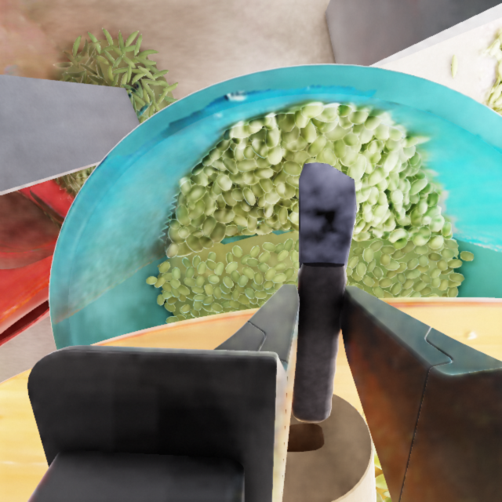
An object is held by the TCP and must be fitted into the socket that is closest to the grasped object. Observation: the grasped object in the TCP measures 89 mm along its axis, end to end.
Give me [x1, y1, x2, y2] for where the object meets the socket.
[210, 300, 410, 500]
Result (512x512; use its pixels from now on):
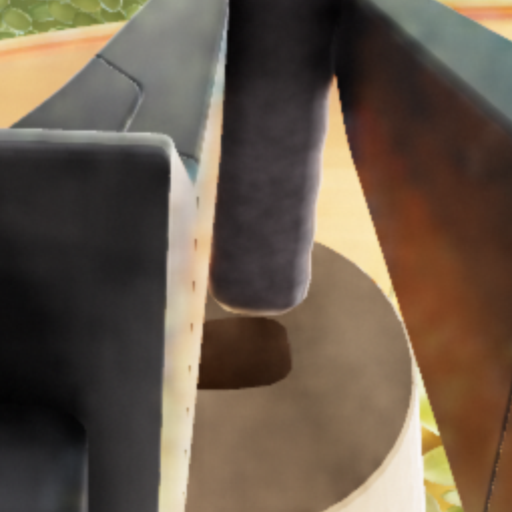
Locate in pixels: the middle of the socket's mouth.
(231, 352)
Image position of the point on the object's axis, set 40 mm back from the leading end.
(276, 60)
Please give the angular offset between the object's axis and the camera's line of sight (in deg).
42°
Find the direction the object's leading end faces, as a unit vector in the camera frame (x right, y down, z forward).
[-0.01, 0.92, 0.39]
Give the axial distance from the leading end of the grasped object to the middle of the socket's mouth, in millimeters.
7 mm
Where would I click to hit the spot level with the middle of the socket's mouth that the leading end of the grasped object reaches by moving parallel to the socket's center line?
(259, 340)
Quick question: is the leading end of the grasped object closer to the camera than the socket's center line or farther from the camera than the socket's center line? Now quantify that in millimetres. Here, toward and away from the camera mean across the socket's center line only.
Farther, 1 mm
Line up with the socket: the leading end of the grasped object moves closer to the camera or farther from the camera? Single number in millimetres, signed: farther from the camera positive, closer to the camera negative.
-1
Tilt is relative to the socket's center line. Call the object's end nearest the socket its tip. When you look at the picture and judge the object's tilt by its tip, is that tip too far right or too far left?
The tip is too far left.
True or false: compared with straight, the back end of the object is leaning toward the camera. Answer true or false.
true
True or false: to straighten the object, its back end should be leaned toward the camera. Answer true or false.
false
